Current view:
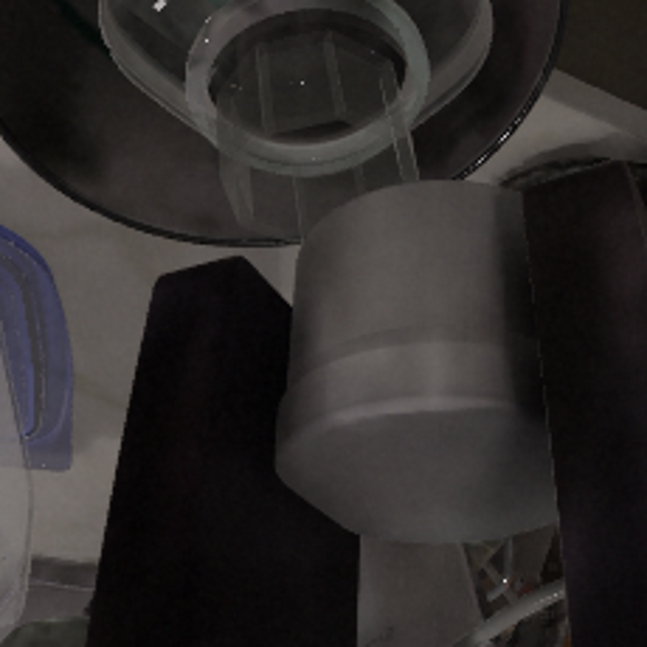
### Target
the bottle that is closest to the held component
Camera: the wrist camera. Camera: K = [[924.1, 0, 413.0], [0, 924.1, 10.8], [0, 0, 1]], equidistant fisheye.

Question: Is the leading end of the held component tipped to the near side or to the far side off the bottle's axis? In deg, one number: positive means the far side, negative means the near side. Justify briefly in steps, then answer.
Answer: If it were straight, the held component would be seen about 54° from end-on
It's seen about 52° from end-on
Its rear end leans 54 - 52 = 2° to the near side, so its leading end points to the far side
Answer: +2
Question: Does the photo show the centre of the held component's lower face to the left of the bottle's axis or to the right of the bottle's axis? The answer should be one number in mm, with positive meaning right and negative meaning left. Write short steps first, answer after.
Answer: Leading end at (440, 275), bottle at (322, 183)
Gap along the axis ≈ 11.8 mm
Pushed straight on, it lands at (413, 170)
Its miss has a component of 92.2 px right
Scale that way ≈ 11.27 px/mm
Offset = 92.2 / 11.27 = 8.2 mm
Answer: +8.2
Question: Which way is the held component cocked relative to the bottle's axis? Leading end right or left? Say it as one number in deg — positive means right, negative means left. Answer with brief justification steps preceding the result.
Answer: Leading end at (440, 275)
10 mm back along its center line: (442, 380)
If it were straight, that would be at (466, 379)
The difference has a component of 23.8 px left
At about 13.6 px/mm, that's 23.8 / 13.6 = 1.8 mm
Its rear end leans asin(1.8 / 10) = 10° that way, so its leading end points right
Answer: +10
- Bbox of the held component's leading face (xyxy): [296, 177, 583, 352]
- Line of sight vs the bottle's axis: 47 deg
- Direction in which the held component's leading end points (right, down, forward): [0.00, -0.59, 0.81]
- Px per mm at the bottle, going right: 11.3
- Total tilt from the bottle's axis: 10 deg
